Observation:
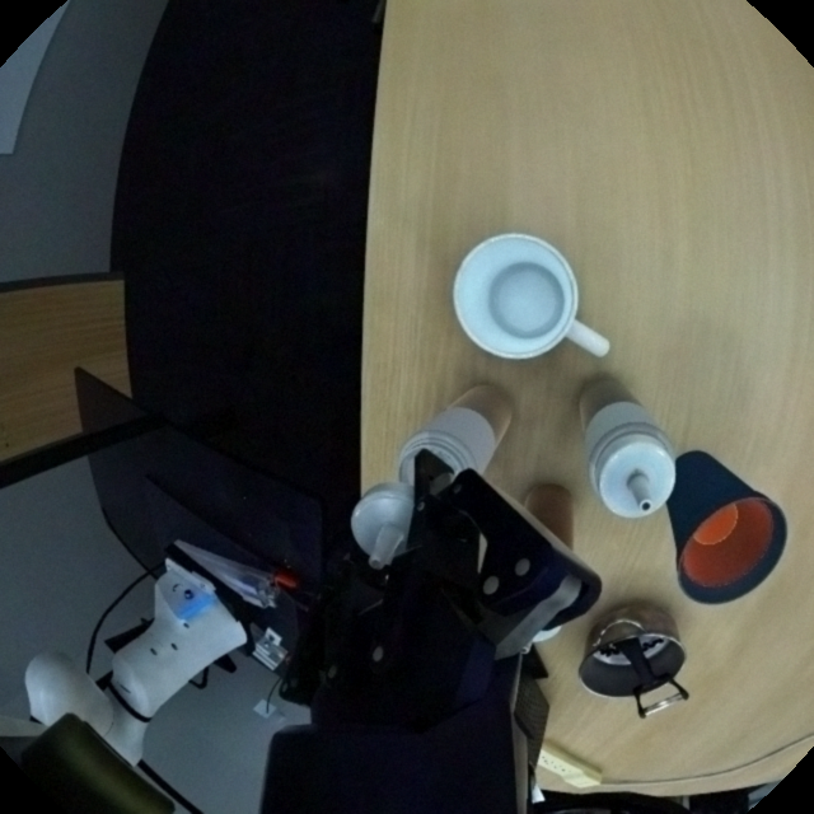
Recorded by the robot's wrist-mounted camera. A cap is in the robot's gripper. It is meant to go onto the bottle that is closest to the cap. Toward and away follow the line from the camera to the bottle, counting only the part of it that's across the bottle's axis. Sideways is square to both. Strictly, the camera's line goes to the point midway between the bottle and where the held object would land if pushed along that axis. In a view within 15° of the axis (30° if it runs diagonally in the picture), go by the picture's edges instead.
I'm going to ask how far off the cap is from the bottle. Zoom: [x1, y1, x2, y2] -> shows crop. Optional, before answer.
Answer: [310, 420, 490, 600]
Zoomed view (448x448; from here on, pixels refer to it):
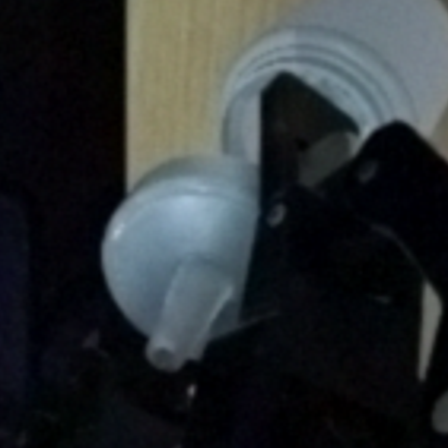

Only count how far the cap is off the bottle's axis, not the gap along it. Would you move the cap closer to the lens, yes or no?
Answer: Yes

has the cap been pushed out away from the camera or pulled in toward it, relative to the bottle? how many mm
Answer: pushed out away from the camera, 3.5 mm

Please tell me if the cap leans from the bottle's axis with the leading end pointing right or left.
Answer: left

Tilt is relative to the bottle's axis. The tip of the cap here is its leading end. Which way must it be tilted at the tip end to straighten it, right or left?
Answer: right

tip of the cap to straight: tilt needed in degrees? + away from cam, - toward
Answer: -6°

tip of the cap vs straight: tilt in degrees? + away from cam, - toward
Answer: +6°

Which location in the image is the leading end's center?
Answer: [221, 249]

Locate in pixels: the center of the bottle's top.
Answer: [291, 153]

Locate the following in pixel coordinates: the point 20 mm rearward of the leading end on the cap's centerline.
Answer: [189, 308]

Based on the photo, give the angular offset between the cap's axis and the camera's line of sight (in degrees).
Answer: 35 degrees

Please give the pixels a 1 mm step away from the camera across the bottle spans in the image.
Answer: 3.9

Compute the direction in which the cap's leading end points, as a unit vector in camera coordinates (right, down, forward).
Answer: [0.25, -0.24, 0.94]

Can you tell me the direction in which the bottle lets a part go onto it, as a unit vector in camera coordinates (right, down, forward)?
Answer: [0.40, -0.24, 0.88]

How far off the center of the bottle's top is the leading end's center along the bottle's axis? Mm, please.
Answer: 35.1 mm

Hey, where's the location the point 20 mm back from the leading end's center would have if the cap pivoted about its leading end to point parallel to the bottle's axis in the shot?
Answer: [171, 306]

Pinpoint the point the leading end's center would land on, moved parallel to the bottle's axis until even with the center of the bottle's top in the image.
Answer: [290, 168]
